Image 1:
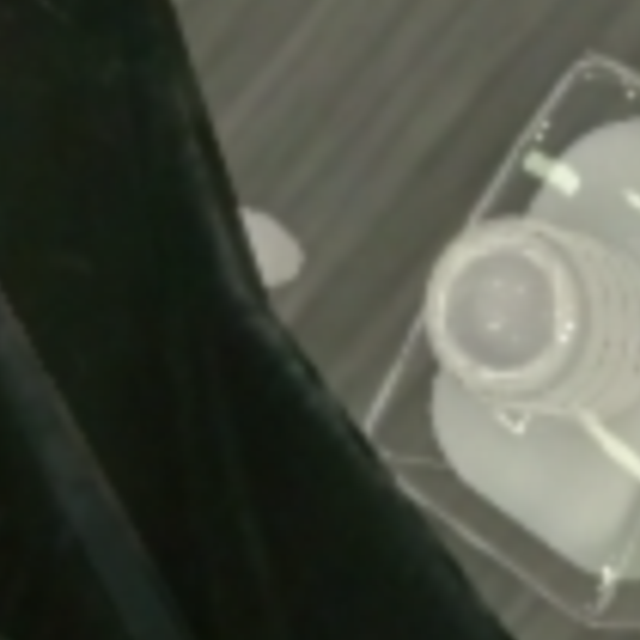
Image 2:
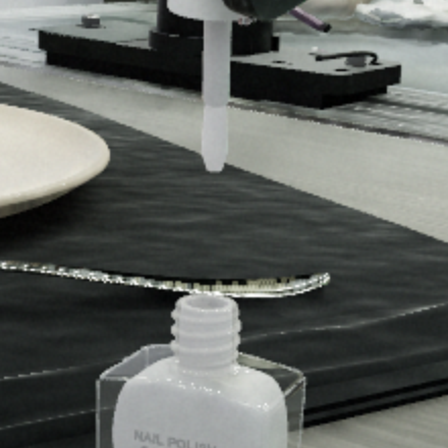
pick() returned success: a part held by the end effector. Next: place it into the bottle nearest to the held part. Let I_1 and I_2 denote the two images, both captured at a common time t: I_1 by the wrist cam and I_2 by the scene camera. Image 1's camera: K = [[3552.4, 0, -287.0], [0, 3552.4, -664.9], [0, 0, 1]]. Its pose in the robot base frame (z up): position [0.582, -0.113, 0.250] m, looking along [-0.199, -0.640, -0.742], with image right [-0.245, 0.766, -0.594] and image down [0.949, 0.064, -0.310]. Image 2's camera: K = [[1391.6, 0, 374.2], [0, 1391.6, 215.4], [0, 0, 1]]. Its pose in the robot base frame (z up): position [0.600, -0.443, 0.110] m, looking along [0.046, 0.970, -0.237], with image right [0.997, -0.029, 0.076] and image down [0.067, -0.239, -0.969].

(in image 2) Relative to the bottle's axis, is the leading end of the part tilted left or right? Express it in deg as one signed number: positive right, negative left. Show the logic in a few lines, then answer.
Leading end at [214, 169]
20 mm back along its center line: [216, 52]
If it were straight, that would be at [220, 49]
The difference has a component of 3.1 px left
At about 6.22 px/mm, that's 3.1 / 6.22 = 0.5 mm
Its back end leans asin(0.5 / 20) = 1° that way, so its leading end points right
So: 1

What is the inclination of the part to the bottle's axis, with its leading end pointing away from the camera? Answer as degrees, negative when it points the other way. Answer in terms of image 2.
8

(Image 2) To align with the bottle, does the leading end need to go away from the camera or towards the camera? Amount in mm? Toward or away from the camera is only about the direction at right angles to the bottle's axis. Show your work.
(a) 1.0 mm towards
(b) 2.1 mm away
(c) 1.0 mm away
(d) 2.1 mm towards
Image 2: leading end at [214, 169], bottle at [207, 301]
Image 1: leading end at [287, 260], bottle at [497, 309]
Let g be the gap along the axis, d the offset away from image 2's camera, and s the offset to the right in image 2
s ≈ 0.1 mm
In image 2 it looks 22.0 mm out along the axis: 0.95 g + 0.3 d = 22.0
In image 1 it looks 12.1 mm out along the axis: 0.43 g - 0.9 d - 0.05 s = 12.1
Solving: g = 23.8 mm, d = -2.1 mm
So: b
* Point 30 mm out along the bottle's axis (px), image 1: [268, 252]
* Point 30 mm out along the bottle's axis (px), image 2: [215, 130]
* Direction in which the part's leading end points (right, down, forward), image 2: [-0.06, 0.93, 0.36]
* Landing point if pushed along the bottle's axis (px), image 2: [207, 305]
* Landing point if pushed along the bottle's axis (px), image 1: [466, 304]

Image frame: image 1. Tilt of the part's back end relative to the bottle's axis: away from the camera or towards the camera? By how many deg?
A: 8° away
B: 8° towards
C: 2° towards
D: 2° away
A
